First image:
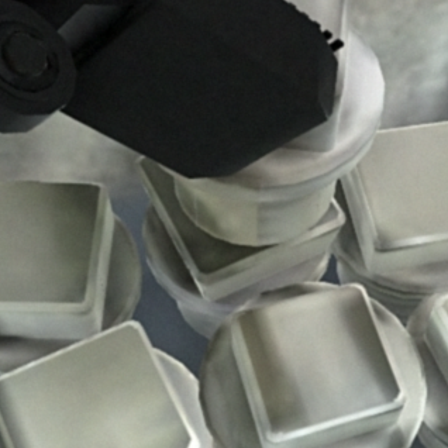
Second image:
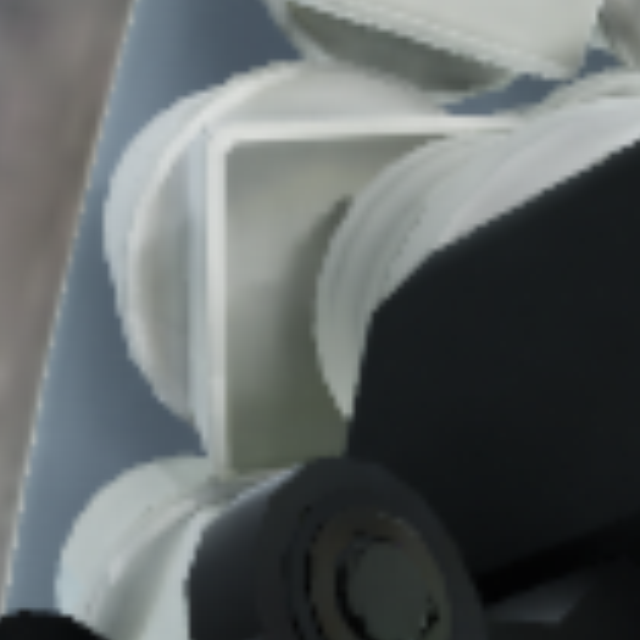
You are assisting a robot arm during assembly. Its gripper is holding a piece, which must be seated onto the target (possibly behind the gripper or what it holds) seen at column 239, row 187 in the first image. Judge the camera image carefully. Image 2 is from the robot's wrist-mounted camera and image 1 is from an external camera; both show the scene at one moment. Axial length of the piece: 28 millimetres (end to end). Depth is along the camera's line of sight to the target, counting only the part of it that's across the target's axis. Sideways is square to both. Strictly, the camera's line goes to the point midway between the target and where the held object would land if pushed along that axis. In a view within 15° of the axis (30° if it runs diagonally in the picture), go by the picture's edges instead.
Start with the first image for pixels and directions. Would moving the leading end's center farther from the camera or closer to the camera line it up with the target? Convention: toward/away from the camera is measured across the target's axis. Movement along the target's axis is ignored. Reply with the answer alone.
Farther
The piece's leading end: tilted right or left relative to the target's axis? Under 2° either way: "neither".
neither
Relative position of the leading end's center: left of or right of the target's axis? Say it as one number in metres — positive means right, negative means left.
0.0020
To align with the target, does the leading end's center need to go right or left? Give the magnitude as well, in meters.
Left, 0.0020 m
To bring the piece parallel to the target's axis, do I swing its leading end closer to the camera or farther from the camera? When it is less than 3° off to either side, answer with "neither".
neither
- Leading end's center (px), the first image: (255, 181)
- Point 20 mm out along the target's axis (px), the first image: (238, 84)
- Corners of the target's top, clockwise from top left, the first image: (129, 156), (274, 102), (351, 218), (198, 284)
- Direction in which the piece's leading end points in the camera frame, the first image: [-0.10, 0.53, 0.84]
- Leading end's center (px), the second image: (463, 299)
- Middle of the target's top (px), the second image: (378, 297)
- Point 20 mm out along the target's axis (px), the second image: (546, 382)
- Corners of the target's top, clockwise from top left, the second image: (211, 127), (539, 113), (528, 445), (216, 492)
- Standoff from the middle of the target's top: 0.0050 m
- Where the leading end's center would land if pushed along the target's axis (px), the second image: (426, 282)
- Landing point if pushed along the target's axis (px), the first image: (254, 203)
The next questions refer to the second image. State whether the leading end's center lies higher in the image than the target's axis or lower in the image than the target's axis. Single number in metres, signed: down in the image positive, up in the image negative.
-0.0020
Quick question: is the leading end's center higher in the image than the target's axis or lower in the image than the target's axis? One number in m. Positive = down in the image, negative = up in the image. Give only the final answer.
-0.0020
